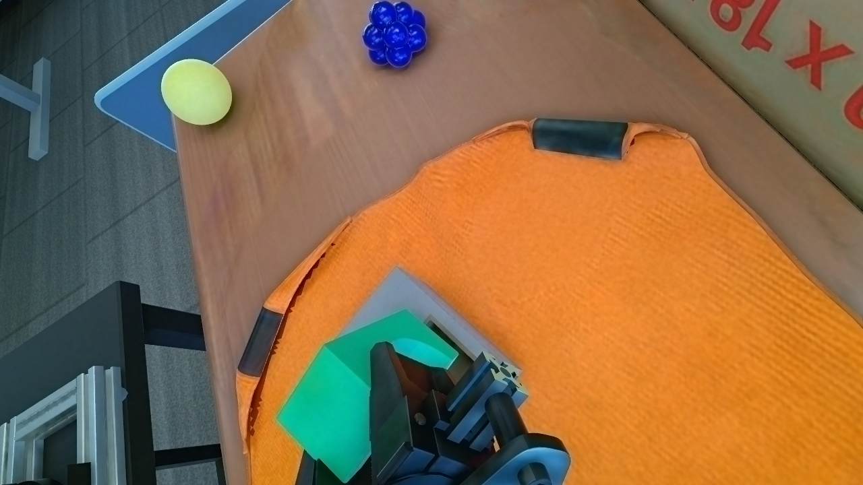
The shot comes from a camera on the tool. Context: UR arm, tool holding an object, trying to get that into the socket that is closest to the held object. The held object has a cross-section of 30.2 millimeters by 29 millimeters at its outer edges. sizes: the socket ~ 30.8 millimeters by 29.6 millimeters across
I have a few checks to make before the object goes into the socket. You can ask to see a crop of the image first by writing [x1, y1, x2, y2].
[230, 205, 510, 485]
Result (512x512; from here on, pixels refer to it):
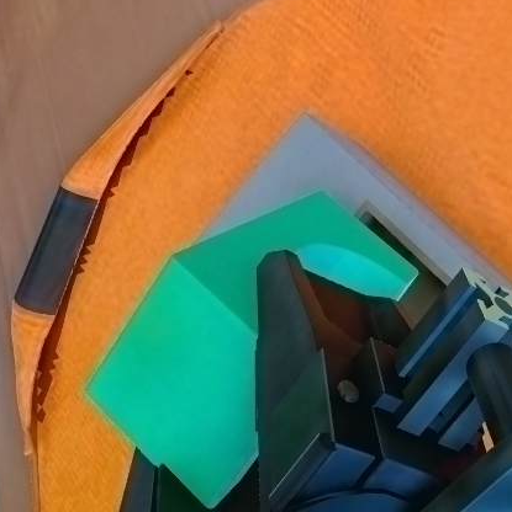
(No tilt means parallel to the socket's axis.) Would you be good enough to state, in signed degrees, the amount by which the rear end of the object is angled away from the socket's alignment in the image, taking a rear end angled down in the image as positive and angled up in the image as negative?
+20°
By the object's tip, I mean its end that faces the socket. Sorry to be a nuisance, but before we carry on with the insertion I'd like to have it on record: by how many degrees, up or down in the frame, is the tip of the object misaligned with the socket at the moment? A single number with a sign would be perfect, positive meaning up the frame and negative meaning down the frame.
+20°
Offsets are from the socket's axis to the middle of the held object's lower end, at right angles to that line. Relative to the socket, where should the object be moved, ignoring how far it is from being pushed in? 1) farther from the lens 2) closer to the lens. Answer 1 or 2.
2
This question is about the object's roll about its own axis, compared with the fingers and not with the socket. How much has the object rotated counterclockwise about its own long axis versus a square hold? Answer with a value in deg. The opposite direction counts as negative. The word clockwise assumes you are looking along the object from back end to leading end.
1
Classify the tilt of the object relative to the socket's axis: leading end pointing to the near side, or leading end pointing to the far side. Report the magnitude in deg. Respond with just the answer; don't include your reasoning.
Far side, 4°
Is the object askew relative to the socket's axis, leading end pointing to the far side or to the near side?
Far side
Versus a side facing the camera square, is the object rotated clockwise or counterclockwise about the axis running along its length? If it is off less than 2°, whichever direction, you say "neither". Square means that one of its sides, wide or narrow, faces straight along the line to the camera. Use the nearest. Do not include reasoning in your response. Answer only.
Counterclockwise
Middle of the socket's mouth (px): [367, 300]
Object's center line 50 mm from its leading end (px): [219, 362]
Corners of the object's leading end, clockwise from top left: [321, 188], [420, 271], [346, 370], [253, 286]
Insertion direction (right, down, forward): [0.37, 0.31, 0.87]
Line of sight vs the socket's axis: 22°
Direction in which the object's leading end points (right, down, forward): [0.34, -0.03, 0.94]
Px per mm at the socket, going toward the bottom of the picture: 4.4
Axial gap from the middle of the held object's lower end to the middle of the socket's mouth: 10.0 mm
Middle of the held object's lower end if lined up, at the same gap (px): [350, 297]
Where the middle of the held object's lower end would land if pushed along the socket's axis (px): [351, 282]
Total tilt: 20°
